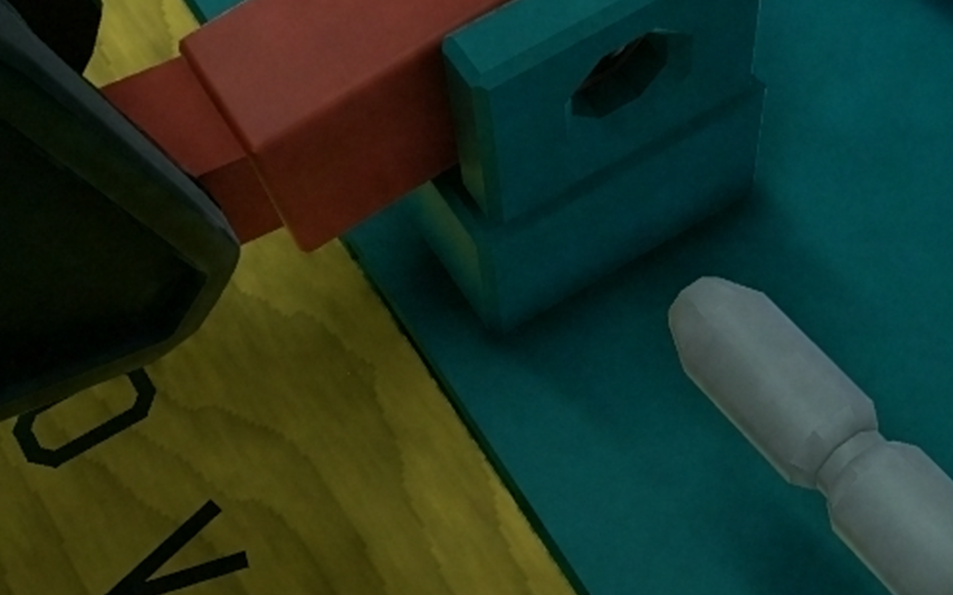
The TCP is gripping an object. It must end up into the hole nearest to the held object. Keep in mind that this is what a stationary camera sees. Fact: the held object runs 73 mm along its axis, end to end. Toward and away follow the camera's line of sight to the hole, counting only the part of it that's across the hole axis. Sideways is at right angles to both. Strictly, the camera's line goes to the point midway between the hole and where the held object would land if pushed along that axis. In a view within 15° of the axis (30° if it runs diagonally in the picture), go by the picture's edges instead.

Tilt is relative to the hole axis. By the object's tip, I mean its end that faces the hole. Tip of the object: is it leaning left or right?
Left.
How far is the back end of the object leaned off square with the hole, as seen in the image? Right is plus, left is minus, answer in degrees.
6.9°
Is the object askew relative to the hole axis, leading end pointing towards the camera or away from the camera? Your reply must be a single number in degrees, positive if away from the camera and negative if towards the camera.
+5.5
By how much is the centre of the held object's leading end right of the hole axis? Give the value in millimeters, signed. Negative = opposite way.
-6
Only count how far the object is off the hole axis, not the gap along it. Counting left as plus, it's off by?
6 mm
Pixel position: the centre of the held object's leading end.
(691, 299)
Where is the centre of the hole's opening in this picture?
(629, 85)
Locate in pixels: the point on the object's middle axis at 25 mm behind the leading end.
(908, 523)
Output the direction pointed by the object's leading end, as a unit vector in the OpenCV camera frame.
[-0.56, -0.64, 0.52]
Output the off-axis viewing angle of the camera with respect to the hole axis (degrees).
61.5 deg
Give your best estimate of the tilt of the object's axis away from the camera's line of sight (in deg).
63.0 deg
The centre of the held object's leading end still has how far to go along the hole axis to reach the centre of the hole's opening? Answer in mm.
19 mm
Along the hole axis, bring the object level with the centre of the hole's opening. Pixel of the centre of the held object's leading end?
(566, 131)
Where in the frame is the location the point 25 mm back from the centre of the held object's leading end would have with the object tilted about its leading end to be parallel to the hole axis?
(881, 555)
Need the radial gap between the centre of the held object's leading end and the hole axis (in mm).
6 mm
